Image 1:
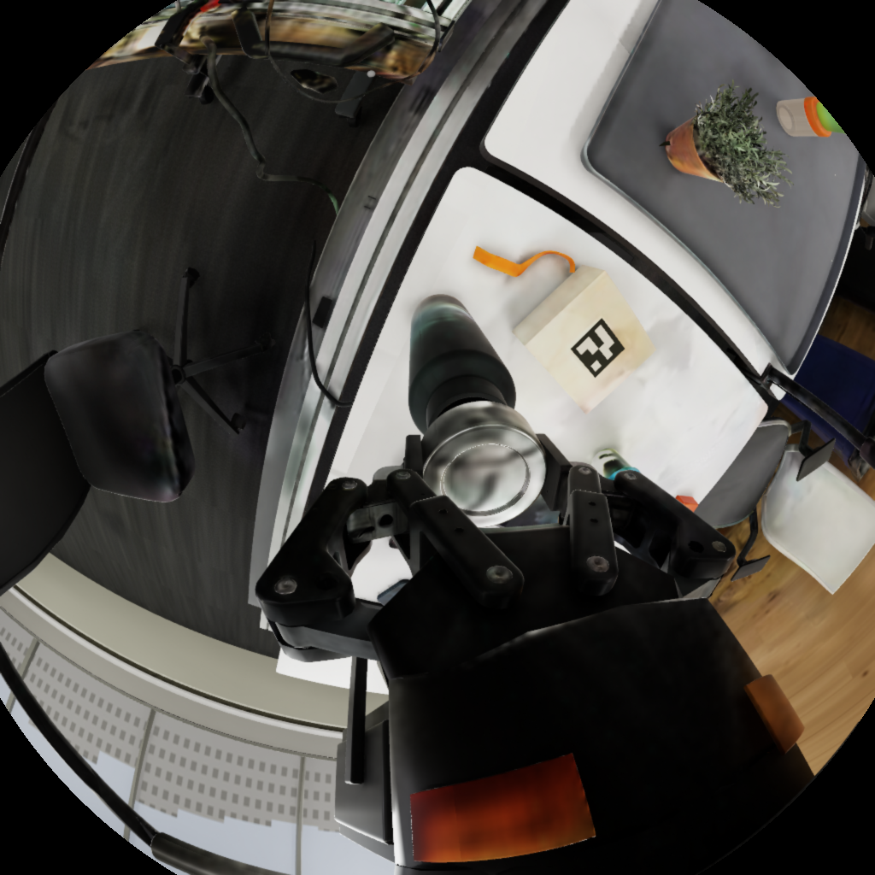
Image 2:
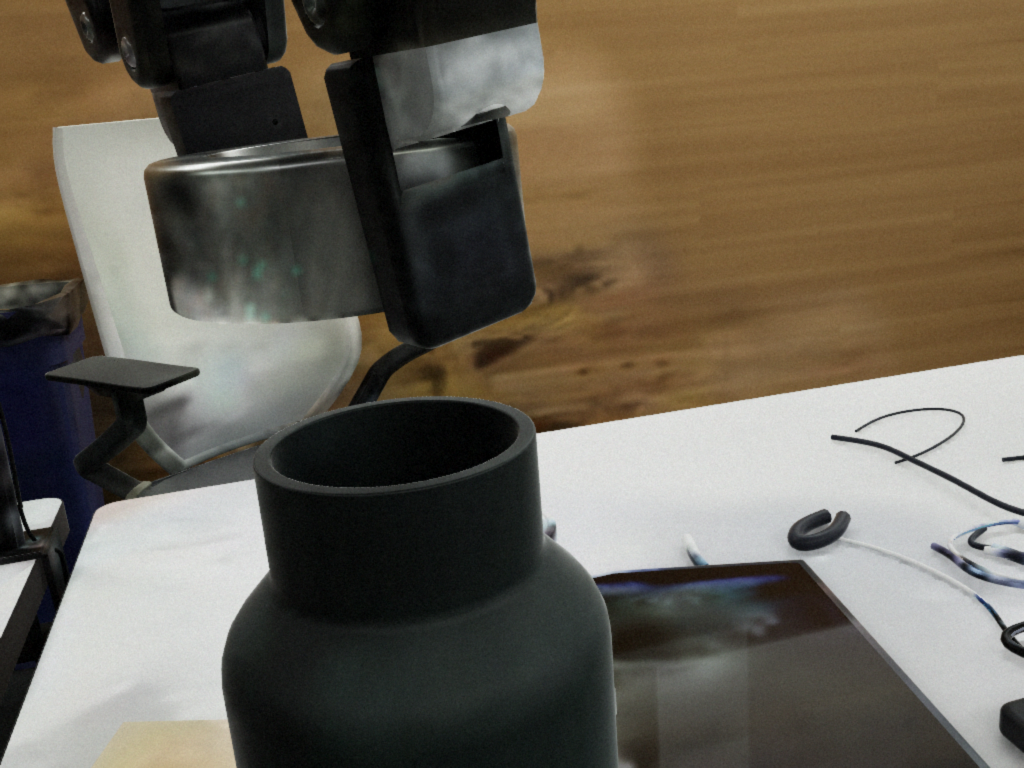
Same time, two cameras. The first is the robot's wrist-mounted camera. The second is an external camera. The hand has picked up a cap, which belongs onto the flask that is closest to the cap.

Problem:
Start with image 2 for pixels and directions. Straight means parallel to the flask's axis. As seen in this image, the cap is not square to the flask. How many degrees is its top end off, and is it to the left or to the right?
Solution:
2 degrees, to the left
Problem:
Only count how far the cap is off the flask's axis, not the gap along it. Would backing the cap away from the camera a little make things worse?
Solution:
No
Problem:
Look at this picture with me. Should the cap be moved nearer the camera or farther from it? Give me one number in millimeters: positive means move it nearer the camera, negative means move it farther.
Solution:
-4 mm
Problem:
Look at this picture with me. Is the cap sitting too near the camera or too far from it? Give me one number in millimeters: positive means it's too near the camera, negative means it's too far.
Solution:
+4 mm
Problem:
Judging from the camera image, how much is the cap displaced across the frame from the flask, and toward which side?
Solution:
4 mm toward the left
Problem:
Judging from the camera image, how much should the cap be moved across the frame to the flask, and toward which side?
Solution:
4 mm toward the right
